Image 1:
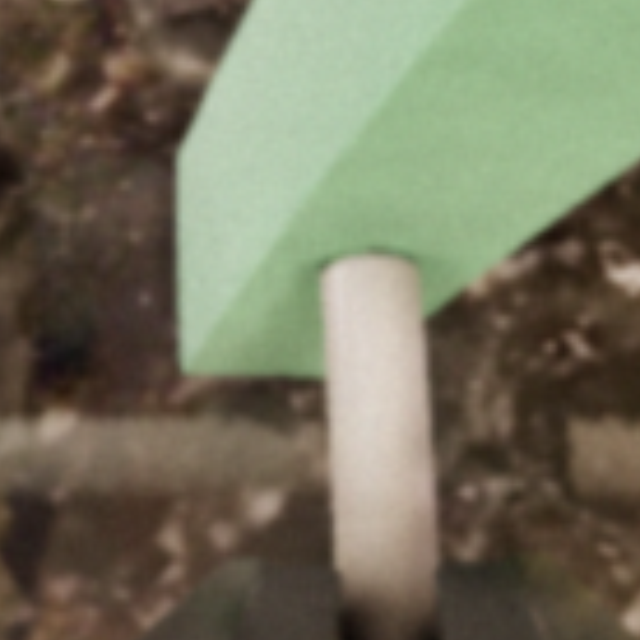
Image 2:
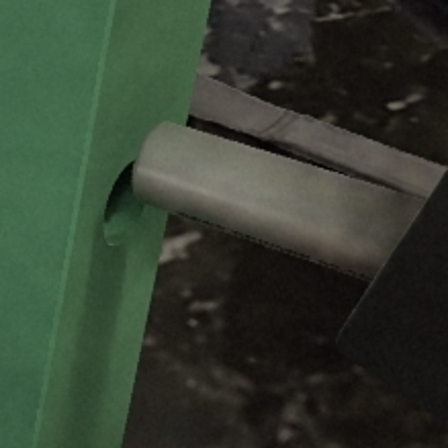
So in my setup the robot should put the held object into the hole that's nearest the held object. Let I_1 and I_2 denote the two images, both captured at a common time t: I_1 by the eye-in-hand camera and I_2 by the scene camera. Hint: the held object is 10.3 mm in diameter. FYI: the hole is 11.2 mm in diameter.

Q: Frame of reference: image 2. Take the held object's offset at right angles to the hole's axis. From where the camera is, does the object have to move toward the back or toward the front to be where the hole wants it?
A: back
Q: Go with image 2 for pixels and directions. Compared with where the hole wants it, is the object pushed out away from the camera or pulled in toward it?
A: Pulled in
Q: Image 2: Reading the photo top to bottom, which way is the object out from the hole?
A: Toward the top
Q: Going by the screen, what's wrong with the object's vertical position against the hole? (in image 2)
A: It's high
